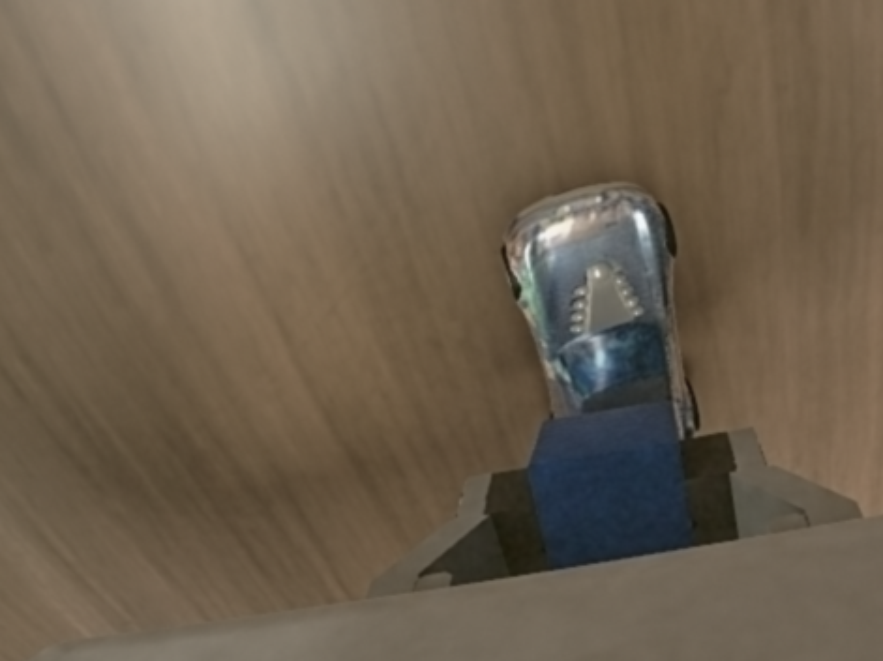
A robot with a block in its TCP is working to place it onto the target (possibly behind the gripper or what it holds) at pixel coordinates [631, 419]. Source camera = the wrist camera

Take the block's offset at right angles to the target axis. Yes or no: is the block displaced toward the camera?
Yes
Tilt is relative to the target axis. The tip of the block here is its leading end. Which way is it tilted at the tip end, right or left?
right
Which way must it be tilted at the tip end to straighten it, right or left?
left
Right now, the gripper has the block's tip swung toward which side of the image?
Right
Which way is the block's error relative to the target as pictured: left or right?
Left
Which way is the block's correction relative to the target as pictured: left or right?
Right
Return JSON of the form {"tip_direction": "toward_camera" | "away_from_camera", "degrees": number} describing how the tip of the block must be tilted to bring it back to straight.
{"tip_direction": "toward_camera", "degrees": 27}
